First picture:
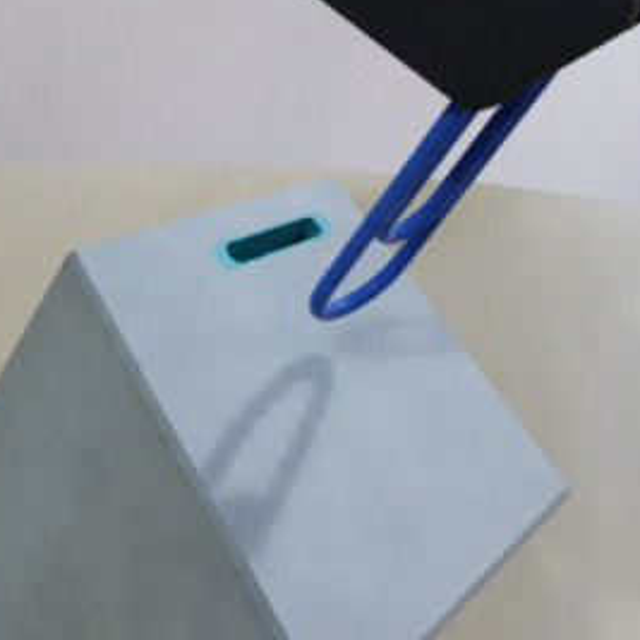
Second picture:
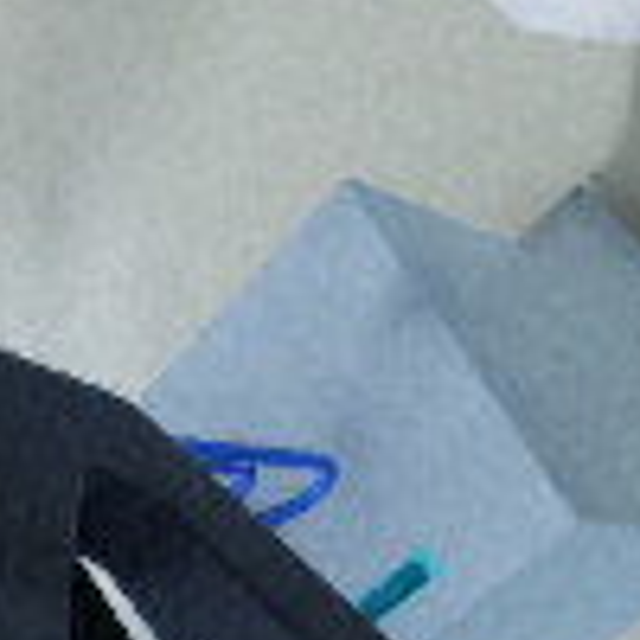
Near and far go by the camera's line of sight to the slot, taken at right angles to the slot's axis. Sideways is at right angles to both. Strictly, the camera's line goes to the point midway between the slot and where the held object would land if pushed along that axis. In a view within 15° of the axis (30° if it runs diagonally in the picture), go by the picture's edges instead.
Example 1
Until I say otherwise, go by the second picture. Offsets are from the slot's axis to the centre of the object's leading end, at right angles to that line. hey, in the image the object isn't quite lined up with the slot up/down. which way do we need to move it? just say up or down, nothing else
down
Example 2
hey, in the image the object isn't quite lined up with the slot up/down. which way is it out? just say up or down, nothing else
up
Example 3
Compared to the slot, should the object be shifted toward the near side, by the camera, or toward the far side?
Toward the near side, 4 mm.
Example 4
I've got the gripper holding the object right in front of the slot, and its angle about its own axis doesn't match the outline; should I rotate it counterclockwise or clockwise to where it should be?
Rotate it 3° counterclockwise.
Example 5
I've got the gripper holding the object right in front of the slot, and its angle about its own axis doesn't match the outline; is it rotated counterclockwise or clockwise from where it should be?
It's rotated 3° clockwise from where it should be.
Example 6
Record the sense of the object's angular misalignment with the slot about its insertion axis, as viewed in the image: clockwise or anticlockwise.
clockwise
